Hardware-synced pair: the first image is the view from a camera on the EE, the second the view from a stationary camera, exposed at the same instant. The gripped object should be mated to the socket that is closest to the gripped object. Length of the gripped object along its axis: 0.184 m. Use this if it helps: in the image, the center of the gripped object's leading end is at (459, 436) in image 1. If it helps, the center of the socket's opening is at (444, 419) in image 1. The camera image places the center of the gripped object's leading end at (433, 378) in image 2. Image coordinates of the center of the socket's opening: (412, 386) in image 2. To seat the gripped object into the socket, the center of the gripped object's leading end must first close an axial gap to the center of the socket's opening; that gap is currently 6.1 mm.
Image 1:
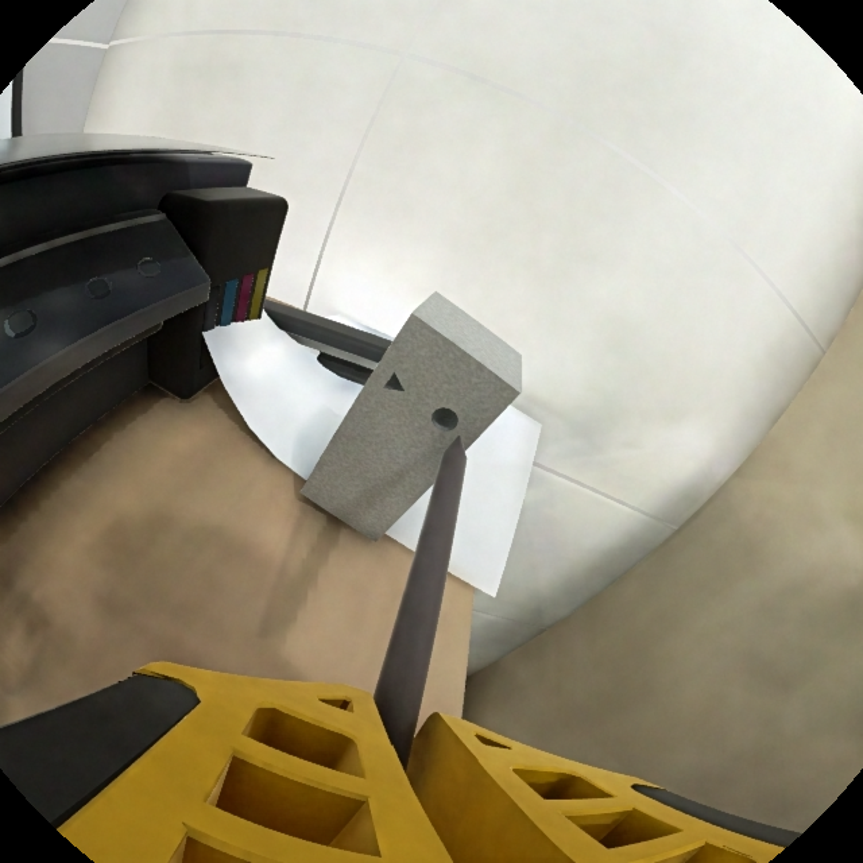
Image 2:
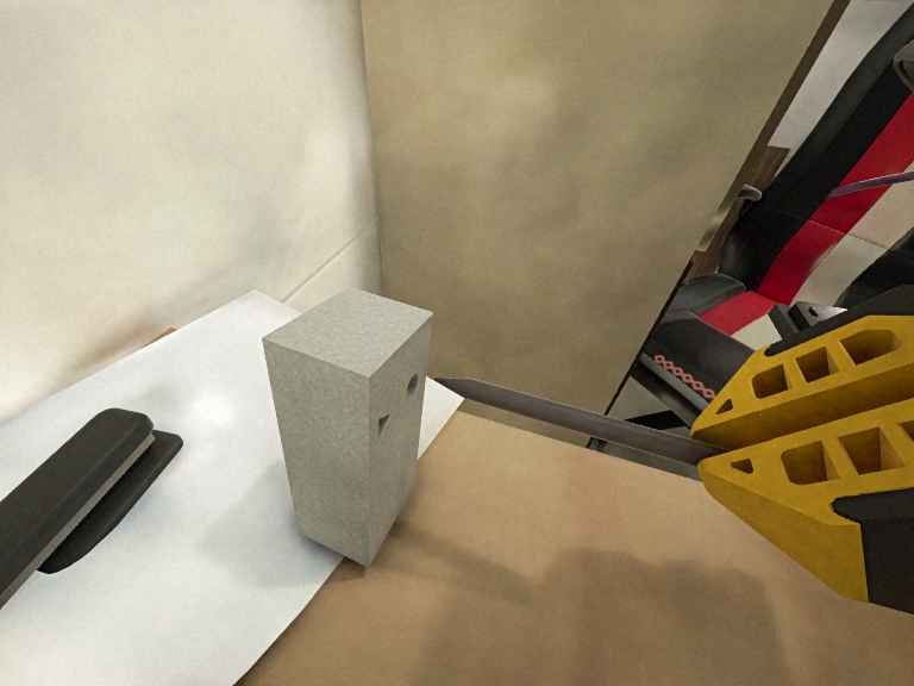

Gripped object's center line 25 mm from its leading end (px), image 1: (449, 478)
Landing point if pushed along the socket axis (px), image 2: (419, 374)
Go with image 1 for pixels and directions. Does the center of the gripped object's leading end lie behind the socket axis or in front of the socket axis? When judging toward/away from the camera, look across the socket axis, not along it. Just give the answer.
Behind
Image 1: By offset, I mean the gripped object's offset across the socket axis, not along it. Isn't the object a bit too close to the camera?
No
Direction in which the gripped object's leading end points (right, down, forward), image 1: [0.17, -0.48, 0.86]
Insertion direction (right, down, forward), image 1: [0.21, -0.52, 0.83]
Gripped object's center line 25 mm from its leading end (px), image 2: (494, 396)
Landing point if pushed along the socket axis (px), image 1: (461, 427)
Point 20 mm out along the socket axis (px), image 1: (433, 450)
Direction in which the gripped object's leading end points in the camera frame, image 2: [-0.94, -0.24, 0.26]
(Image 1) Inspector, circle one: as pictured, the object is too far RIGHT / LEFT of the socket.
Right
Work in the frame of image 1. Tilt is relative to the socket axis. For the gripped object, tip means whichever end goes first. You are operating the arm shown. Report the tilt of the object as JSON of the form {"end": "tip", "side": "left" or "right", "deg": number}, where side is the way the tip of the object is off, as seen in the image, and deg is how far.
{"end": "tip", "side": "left", "deg": 2}
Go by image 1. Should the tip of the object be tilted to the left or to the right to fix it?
The tip should be tilted to the right.
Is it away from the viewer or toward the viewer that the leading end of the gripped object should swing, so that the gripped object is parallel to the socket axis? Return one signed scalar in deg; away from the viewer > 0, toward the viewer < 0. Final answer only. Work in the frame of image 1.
-3
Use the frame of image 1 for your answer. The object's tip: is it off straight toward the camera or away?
Away, by 3°.
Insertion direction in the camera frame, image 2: [-0.93, -0.30, 0.23]
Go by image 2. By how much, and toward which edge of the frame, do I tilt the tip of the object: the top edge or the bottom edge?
3° toward the top edge
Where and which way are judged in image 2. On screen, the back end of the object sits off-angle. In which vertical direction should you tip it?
Down
